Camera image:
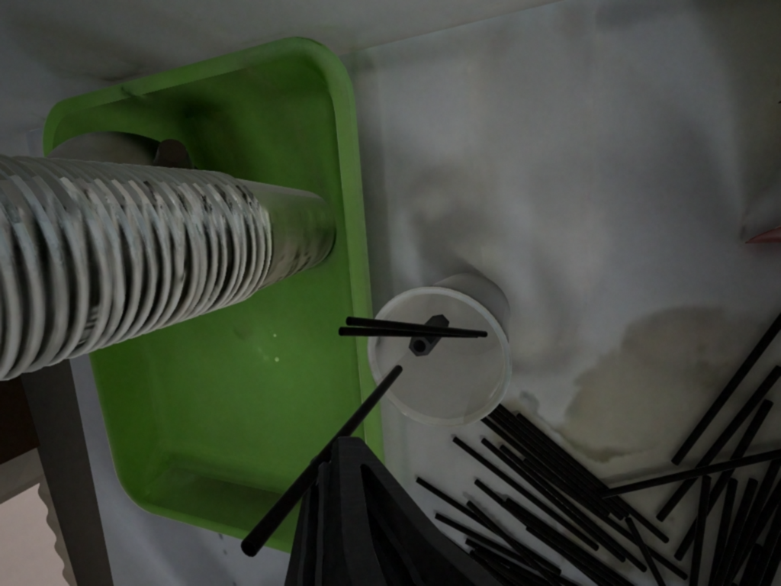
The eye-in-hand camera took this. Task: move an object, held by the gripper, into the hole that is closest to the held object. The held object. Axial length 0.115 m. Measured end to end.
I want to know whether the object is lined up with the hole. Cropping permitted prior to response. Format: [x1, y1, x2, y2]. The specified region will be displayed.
[360, 310, 460, 410]
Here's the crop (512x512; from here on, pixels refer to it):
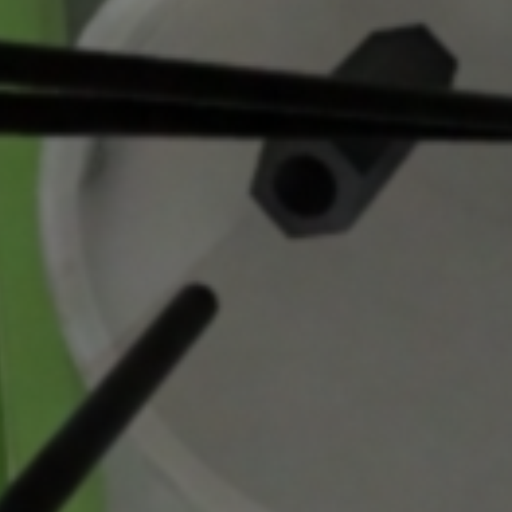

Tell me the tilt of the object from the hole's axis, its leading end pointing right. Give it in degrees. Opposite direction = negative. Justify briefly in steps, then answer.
Leading end at (197, 303)
30 mm back along its center line: (92, 429)
If it were straight, that would be at (73, 440)
The difference has a component of 18.6 px right
At about 11.38 px/mm, that's 18.6 / 11.38 = 1.6 mm
Its rear end leans asin(1.6 / 30) = 3° that way, so its leading end points left
=> -3

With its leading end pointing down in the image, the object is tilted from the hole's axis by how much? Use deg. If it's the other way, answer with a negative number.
2

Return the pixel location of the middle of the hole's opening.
(304, 186)

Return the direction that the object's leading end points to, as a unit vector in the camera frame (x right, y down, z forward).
[0.31, -0.17, 0.94]

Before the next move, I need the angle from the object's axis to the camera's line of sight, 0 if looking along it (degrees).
26

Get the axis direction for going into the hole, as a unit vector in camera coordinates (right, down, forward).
[0.36, -0.20, 0.91]

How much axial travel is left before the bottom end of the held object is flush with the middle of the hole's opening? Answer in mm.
35.1 mm

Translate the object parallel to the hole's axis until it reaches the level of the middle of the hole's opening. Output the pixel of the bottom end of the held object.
(304, 184)

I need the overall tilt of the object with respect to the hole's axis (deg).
4
